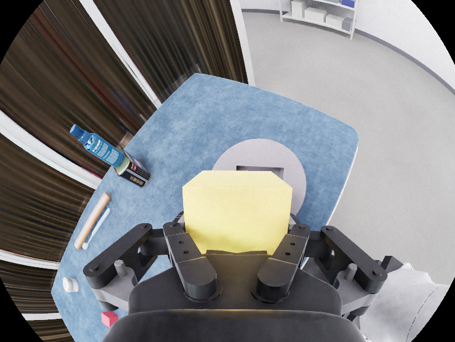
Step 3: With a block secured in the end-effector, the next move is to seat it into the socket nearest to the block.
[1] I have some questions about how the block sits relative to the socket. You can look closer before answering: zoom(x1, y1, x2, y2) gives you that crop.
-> zoom(160, 110, 310, 260)
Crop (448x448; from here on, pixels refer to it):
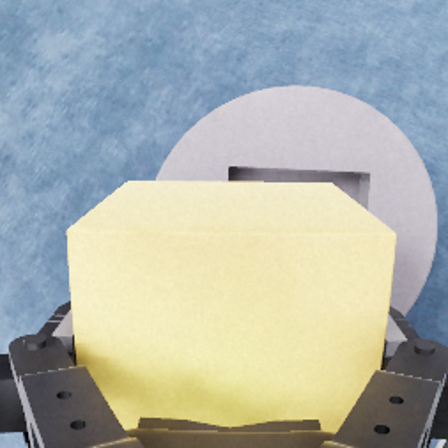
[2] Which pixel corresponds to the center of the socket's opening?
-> (296, 239)
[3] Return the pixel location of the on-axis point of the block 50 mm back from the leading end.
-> (228, 344)
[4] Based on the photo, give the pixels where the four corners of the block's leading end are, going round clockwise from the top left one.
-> (127, 180), (332, 182), (319, 366), (134, 363)
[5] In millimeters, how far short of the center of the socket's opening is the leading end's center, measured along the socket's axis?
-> Hard to tell at this size: probably 72 to 98 mm. A closer look would settle it.
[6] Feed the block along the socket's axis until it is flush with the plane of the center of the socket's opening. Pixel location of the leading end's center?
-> (229, 229)
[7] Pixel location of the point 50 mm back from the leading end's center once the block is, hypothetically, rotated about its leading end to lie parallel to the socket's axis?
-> (227, 343)
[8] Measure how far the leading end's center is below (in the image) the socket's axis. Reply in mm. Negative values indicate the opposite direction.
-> -5.2
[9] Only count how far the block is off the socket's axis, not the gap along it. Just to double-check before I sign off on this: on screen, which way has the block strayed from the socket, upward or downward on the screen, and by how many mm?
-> Upward, 5.2 mm
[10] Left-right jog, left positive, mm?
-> -33.3 mm
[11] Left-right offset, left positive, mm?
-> 33.3 mm
